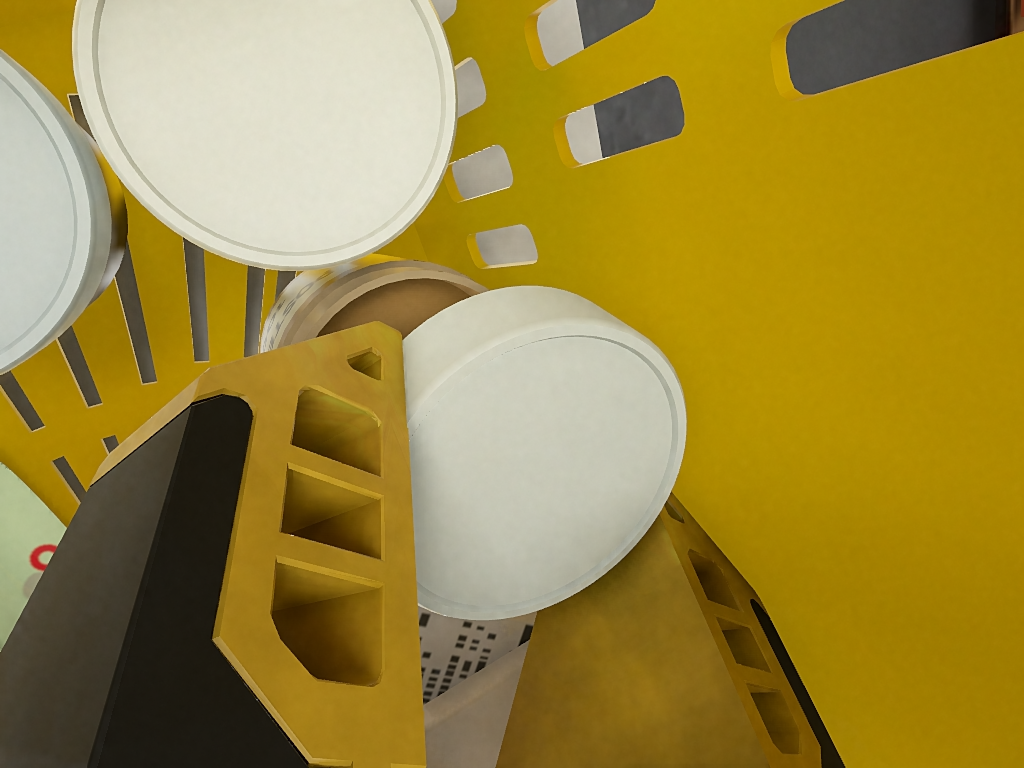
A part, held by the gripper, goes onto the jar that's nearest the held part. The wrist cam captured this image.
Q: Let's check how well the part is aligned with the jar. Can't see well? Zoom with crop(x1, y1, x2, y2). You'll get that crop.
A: crop(210, 140, 820, 750)
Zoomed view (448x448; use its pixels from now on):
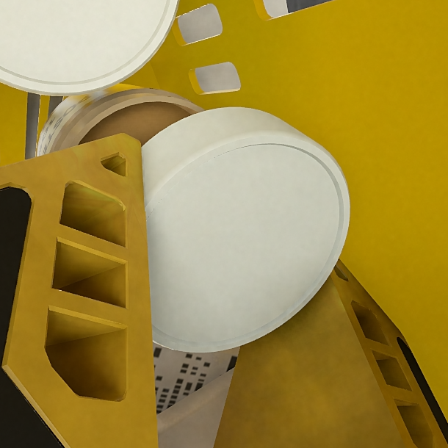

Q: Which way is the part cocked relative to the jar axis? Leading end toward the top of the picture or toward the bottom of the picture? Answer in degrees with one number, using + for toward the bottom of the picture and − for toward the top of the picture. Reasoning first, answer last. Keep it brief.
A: Leading end at (216, 218)
10 mm back along its center line: (235, 241)
If it were straight, that would be at (234, 231)
The difference has a component of 10.3 px toward the bottom of the picture
At about 4.37 px/mm, that's 10.3 / 4.37 = 2.4 mm
Its tail end leans asin(2.4 / 10) = 14° that way, so its leading end points toward the top of the picture
=> -14

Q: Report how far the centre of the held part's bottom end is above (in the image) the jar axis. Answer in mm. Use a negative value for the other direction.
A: -3.5
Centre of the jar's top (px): (156, 193)
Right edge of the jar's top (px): (244, 184)
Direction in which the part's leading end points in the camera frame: [-0.42, -0.43, 0.80]
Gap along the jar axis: 14.7 mm
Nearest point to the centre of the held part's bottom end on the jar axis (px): (175, 208)
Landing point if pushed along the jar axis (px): (195, 202)
